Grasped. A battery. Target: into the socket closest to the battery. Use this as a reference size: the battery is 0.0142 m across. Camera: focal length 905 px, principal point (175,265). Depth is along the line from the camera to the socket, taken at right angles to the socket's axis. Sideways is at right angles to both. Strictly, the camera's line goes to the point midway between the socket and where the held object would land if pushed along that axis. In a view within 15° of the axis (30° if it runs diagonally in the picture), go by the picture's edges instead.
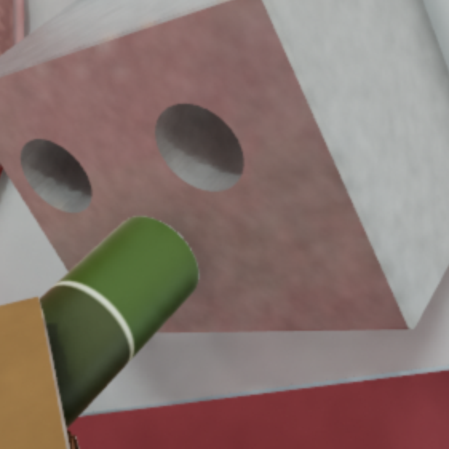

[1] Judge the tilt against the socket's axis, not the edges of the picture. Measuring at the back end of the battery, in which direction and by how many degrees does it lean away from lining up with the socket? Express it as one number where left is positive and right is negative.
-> +3°
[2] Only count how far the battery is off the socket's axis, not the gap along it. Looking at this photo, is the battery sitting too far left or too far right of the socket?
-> It's sitting too far right.
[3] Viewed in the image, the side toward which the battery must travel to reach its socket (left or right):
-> Left
